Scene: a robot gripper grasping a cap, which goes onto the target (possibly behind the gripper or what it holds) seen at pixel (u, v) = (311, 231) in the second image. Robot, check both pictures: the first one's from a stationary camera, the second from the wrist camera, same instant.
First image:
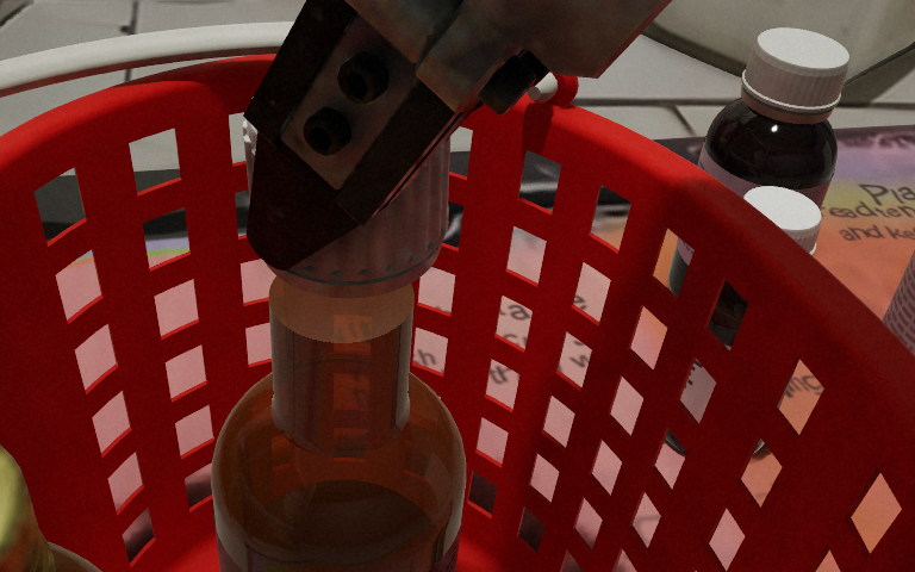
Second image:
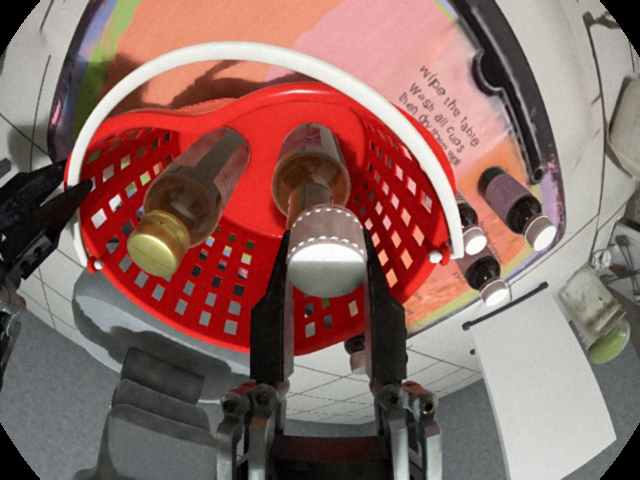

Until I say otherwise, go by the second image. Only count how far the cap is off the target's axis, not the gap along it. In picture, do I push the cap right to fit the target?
No
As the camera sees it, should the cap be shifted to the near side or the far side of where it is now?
the far side
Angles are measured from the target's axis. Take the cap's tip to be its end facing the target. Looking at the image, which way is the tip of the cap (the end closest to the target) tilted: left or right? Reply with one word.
right
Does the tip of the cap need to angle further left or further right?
Further left
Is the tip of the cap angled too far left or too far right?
Too far right
